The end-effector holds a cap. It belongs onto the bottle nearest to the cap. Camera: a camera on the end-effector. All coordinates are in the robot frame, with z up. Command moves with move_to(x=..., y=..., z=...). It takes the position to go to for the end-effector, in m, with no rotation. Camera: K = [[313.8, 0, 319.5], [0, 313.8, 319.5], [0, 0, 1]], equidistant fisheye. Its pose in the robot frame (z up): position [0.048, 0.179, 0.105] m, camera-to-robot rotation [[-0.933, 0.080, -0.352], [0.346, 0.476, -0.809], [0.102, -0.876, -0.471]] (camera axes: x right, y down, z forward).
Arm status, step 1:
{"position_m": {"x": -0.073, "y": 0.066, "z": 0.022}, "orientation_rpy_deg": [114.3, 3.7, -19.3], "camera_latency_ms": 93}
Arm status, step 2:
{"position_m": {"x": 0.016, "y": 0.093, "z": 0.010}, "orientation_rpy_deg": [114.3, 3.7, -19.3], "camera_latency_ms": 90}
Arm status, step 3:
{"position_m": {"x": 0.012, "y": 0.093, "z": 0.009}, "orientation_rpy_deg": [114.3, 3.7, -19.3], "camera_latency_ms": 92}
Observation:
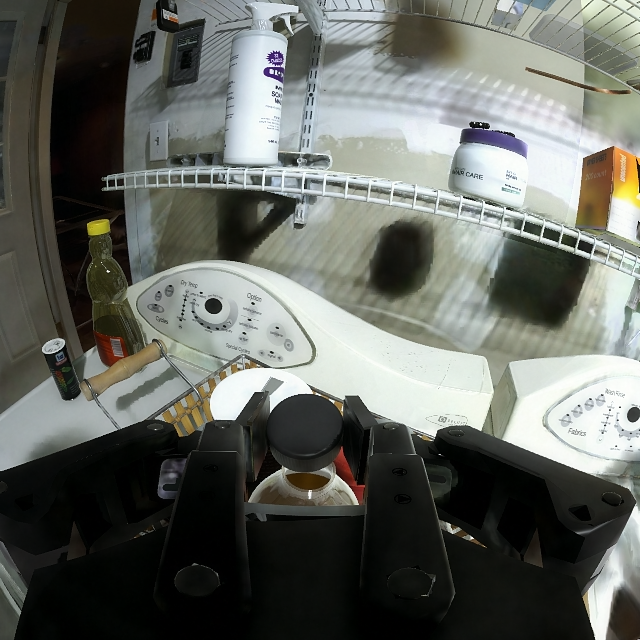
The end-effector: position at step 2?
{"x": 0.016, "y": 0.093, "z": 0.010}
